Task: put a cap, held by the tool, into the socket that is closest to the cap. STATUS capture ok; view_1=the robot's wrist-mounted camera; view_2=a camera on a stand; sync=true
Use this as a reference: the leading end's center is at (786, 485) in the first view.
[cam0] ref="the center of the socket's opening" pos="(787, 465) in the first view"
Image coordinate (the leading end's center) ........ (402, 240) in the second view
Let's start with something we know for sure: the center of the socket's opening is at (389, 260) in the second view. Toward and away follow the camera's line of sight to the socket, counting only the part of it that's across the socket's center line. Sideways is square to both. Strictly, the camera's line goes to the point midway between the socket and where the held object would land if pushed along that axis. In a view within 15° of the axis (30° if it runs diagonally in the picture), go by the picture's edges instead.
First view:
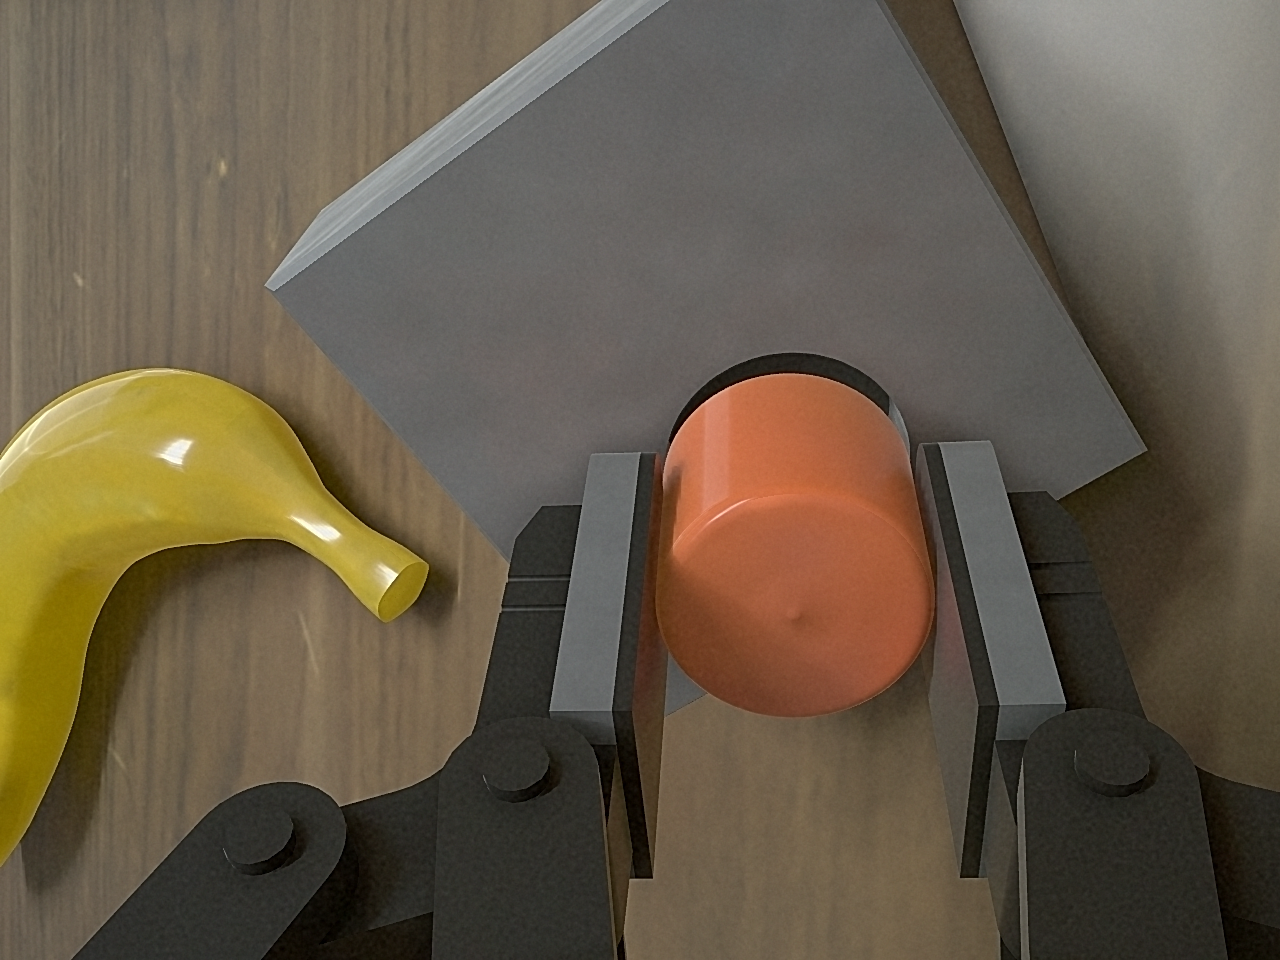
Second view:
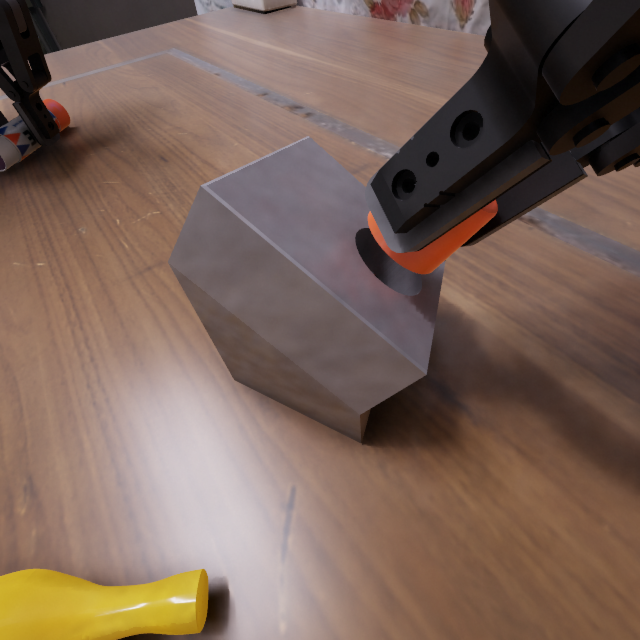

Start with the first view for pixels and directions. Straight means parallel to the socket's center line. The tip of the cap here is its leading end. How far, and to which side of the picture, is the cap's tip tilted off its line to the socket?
3° to the right
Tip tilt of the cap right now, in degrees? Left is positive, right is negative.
-3°
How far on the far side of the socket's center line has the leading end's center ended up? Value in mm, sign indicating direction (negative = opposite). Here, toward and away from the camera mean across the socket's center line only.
-1.8
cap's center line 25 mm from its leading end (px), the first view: (794, 614)
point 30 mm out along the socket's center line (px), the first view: (815, 610)
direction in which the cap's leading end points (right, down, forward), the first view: [0.07, -0.48, 0.88]
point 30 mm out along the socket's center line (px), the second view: (463, 189)
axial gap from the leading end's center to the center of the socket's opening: 7.9 mm
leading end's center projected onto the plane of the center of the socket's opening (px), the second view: (385, 256)
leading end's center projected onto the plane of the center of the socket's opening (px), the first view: (780, 453)
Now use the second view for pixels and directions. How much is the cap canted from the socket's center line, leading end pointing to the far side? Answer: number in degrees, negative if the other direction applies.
3
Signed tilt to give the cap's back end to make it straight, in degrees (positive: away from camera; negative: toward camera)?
+3°
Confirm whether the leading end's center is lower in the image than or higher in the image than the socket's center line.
higher
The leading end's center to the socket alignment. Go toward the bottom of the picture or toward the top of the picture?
down
